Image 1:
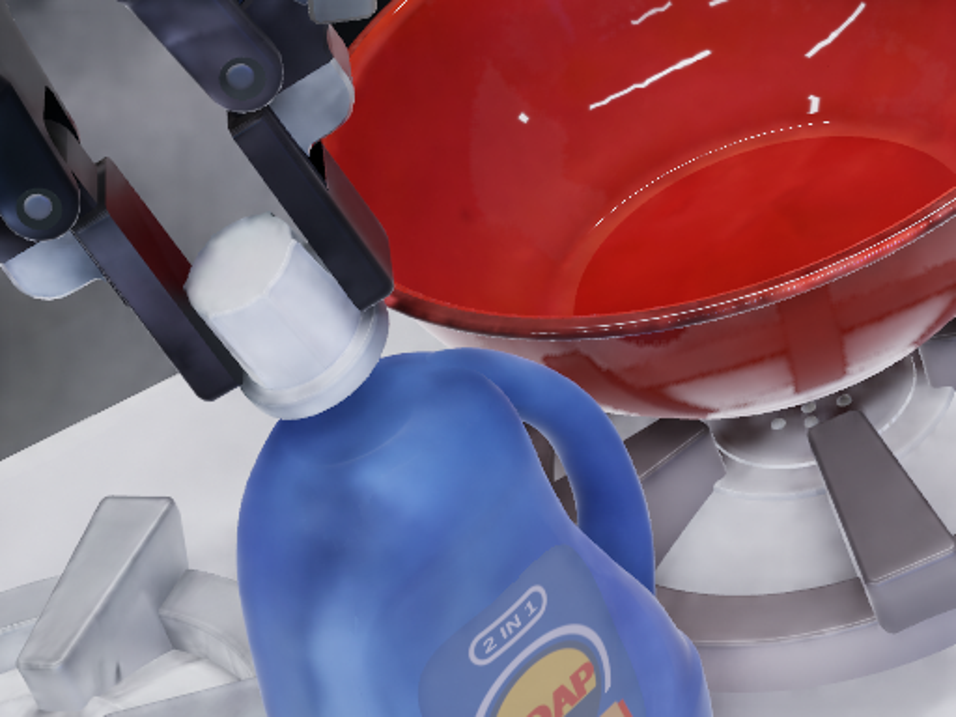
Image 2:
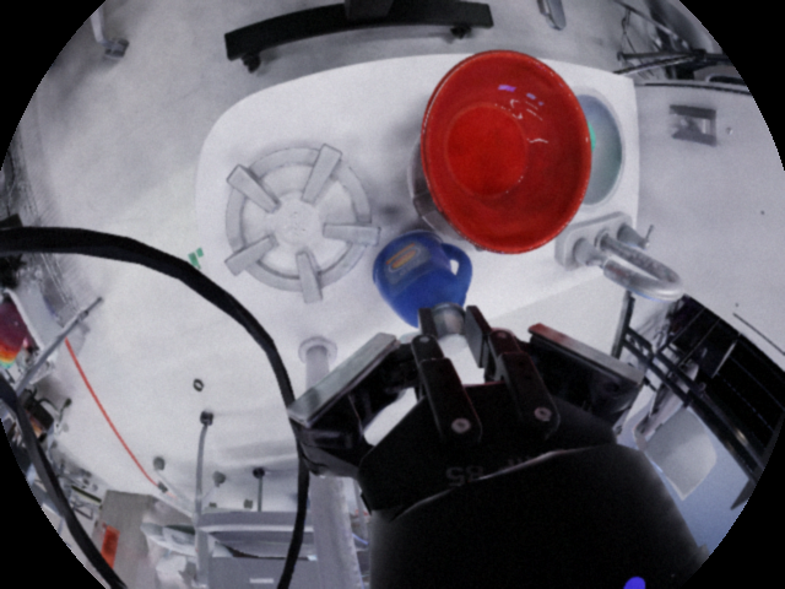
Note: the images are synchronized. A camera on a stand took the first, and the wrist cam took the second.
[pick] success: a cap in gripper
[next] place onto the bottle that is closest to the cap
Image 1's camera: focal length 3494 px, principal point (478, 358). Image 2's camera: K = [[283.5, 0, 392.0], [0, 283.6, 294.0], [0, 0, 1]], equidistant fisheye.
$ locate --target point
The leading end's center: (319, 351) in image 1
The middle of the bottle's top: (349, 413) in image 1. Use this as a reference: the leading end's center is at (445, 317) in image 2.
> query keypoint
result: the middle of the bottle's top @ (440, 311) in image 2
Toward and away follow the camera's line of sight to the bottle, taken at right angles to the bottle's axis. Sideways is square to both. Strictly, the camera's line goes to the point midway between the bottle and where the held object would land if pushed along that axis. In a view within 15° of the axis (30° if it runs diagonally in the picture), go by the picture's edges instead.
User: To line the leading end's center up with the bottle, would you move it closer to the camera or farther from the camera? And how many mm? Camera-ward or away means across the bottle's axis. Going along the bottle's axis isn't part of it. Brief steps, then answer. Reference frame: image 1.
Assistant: Image 1: leading end at (319, 351), bottle at (349, 413)
Image 2: leading end at (445, 317), bottle at (440, 311)
Let g be the gap along the axis, d the offset away from image 1's camera, and s the offset to the right in image 1
s ≈ -0.4 mm
In image 1 it looks 10.7 mm out along the axis: 0.82 g + 0.57 d = 10.7
In image 2 it looks 5.2 mm out along the axis: 0.62 g - 0.72 d + 0.32 s = 5.2
Solving: g = 11.4 mm, d = 2.4 mm
=> Closer, 2.4 mm
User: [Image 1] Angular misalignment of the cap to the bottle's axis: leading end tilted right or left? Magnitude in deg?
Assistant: Right, 14°
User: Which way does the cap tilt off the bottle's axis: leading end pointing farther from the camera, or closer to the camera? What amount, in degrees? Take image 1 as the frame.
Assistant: Farther, 7°
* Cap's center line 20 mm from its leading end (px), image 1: (251, 277)
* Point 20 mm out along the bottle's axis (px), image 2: (451, 327)
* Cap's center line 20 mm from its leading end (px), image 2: (450, 340)
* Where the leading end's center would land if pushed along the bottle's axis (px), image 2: (439, 308)
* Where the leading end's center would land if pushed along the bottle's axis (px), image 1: (343, 406)
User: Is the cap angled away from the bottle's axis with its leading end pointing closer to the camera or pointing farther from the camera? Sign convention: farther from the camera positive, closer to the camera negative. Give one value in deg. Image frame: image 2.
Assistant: -1
